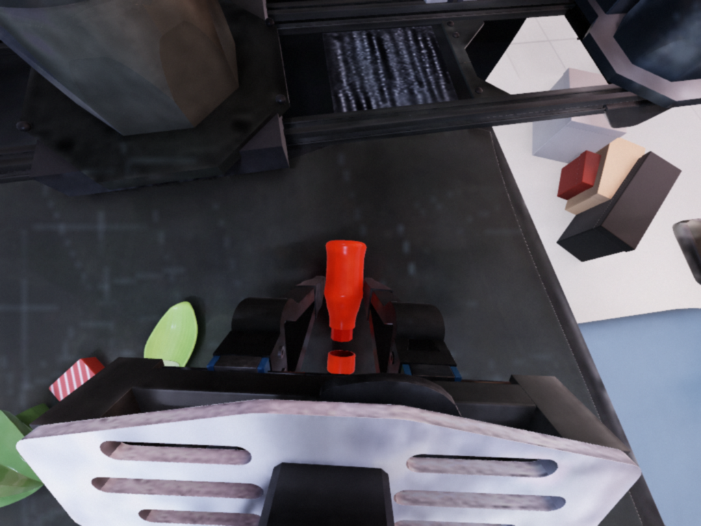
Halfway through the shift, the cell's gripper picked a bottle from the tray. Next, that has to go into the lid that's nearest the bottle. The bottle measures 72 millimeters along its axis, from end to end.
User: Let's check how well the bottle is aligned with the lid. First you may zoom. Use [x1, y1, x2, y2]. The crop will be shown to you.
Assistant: [270, 240, 390, 360]
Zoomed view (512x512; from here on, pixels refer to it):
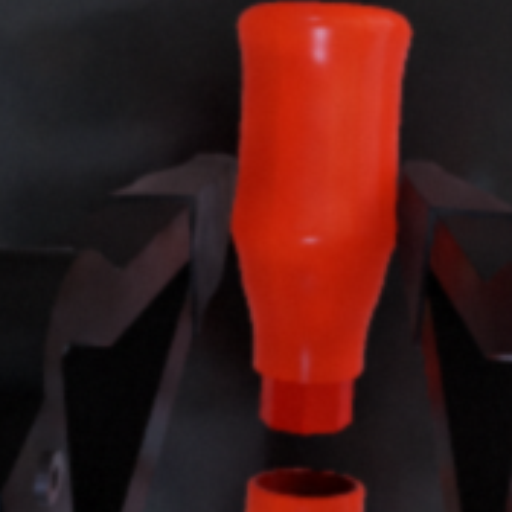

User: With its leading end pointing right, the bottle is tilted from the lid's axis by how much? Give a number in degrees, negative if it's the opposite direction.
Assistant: 0

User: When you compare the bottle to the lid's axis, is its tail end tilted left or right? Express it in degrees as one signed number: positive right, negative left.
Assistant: 0

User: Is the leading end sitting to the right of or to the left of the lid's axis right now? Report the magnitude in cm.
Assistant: left, 0.07 cm

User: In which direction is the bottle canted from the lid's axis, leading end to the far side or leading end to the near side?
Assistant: far side

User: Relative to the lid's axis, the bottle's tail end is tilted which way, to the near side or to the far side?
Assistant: near side
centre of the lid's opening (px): (306, 483)
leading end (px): (305, 419)
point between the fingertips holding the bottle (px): (315, 190)
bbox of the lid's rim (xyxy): [257, 470, 355, 497]
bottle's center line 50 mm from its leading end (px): (319, 133)
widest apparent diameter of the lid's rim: 98 px
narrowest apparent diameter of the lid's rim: 26 px
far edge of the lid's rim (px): (306, 470)
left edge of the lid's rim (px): (256, 480)
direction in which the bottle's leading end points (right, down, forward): [-0.05, 1.00, -0.02]
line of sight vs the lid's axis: 76°

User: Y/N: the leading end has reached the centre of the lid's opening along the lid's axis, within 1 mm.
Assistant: no
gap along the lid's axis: 1.09 cm
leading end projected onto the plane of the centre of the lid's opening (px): (301, 485)
